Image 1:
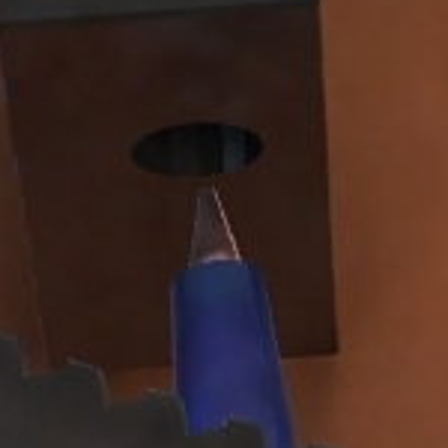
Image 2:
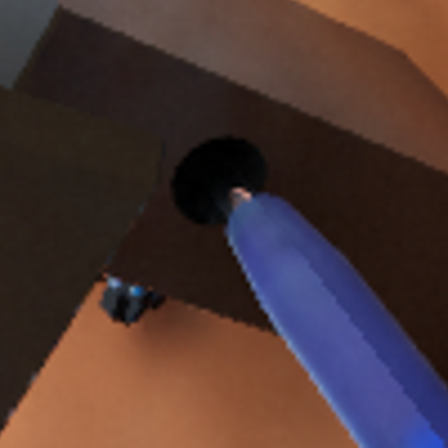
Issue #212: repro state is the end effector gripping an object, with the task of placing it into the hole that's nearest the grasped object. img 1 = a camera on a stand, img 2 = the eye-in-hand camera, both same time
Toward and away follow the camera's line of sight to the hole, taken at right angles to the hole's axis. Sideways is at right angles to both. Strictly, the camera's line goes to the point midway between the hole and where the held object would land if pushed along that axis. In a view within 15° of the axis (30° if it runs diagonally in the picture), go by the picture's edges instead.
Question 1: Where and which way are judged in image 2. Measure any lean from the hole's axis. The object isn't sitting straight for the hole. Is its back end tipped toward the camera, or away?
Toward
